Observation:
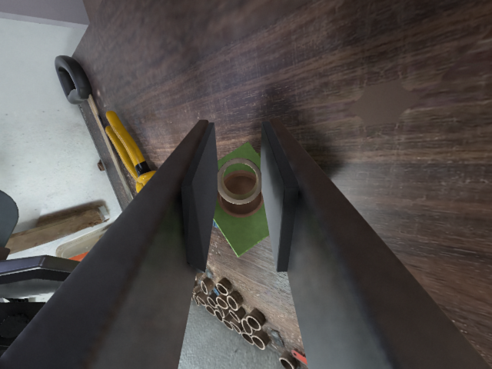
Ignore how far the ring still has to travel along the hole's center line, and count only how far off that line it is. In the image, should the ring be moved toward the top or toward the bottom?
Bottom
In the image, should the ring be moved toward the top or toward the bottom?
Bottom
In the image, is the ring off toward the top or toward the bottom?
Top
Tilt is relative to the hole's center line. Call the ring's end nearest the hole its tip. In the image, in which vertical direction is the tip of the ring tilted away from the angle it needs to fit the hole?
Up
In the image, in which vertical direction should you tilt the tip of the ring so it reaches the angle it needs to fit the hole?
Down
